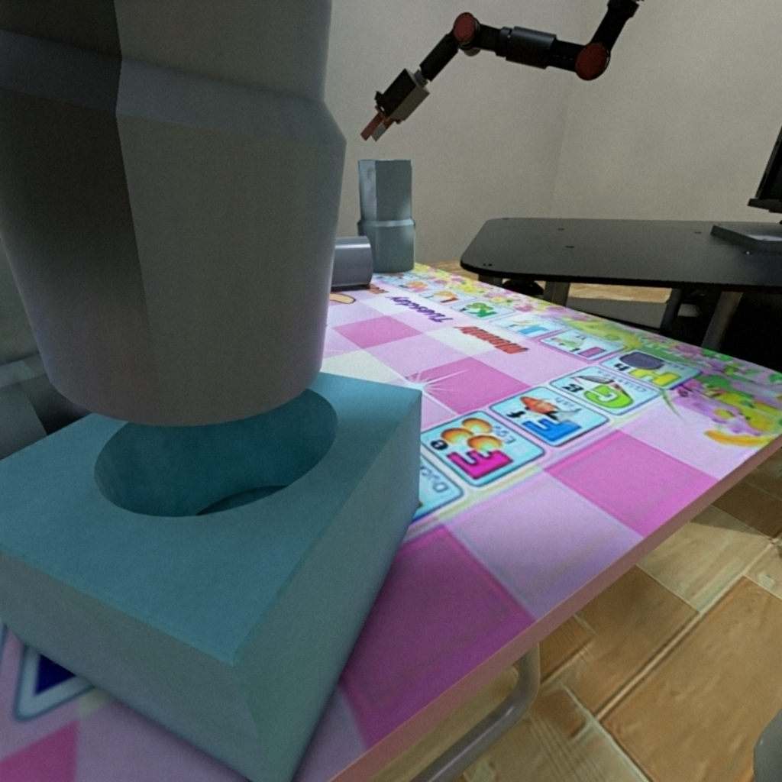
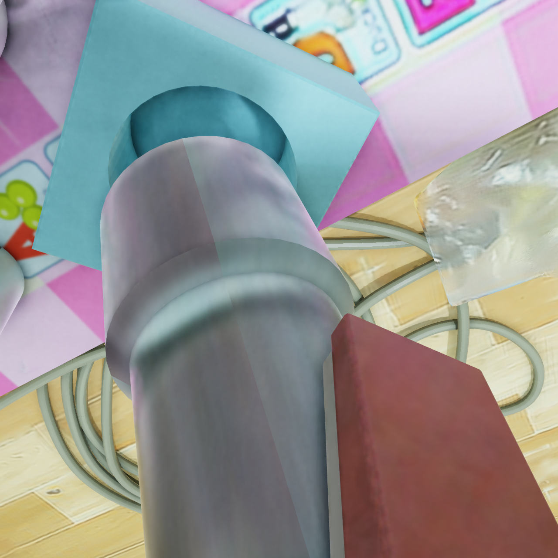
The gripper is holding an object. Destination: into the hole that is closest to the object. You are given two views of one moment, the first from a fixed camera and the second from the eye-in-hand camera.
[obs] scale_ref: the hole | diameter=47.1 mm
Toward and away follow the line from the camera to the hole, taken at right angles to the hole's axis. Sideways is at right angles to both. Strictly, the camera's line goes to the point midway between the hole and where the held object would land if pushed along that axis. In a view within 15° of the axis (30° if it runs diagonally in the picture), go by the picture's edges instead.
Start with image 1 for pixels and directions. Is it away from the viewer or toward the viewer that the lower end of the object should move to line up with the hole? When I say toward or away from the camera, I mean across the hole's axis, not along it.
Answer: away

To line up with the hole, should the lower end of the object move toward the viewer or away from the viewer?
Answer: away

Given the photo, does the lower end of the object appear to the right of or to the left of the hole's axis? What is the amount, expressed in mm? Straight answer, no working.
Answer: left, 0.5 mm

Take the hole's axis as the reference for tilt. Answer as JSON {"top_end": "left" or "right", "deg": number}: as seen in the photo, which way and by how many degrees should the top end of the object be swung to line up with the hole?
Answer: {"top_end": "left", "deg": 7.7}

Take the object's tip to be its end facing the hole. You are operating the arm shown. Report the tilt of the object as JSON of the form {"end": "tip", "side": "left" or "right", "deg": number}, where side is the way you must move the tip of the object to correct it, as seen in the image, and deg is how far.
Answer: {"end": "tip", "side": "right", "deg": 7.7}

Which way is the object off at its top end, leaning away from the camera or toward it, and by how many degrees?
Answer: Toward the camera, 10.3°

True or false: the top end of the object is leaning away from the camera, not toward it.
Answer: False
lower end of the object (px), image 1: (200, 346)
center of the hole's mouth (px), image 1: (225, 432)
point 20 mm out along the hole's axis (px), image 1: (203, 344)
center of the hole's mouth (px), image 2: (204, 181)
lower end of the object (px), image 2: (203, 228)
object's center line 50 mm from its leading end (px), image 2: (253, 401)
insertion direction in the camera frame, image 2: [-0.07, -0.55, 0.84]
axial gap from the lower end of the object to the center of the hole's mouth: 20.6 mm
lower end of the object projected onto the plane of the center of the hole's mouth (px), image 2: (206, 190)
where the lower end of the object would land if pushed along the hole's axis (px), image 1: (224, 439)

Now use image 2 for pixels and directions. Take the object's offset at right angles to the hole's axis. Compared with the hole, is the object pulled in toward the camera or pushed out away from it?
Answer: Pushed out

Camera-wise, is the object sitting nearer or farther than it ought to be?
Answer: farther
